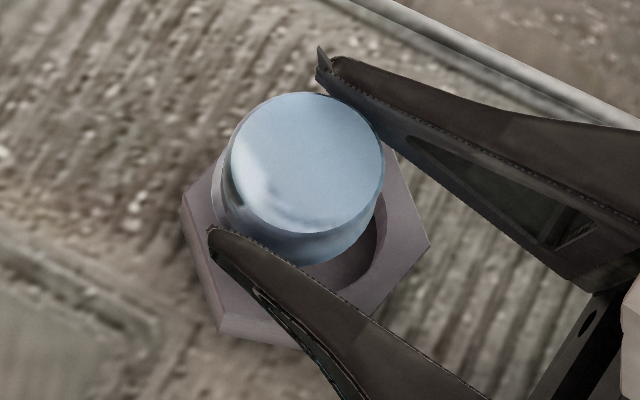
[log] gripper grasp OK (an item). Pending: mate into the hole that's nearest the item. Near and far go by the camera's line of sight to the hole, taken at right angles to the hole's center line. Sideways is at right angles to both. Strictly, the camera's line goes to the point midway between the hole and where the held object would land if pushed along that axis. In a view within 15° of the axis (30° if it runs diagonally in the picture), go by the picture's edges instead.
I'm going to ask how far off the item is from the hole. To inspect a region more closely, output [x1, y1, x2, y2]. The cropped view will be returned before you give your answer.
[60, 10, 450, 400]
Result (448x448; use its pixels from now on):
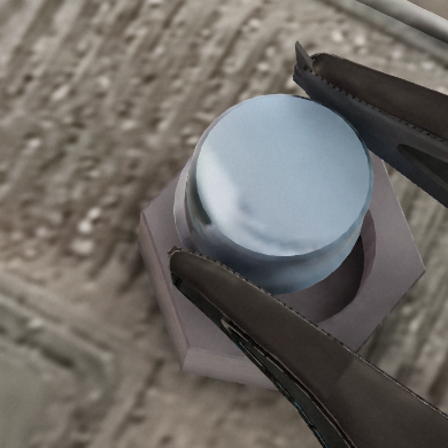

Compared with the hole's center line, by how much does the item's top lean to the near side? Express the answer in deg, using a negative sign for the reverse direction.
-1

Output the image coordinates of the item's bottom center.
[269, 206]

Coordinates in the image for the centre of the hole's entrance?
[285, 240]

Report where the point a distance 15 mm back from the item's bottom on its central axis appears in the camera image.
[279, 178]

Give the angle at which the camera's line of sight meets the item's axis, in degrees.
20

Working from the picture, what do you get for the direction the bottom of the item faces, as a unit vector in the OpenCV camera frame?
[-0.13, 0.31, 0.94]

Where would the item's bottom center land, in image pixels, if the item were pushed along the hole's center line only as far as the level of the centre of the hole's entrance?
[257, 236]

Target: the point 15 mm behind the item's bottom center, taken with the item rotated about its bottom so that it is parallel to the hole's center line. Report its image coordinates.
[279, 180]

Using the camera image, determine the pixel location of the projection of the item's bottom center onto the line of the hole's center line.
[299, 211]
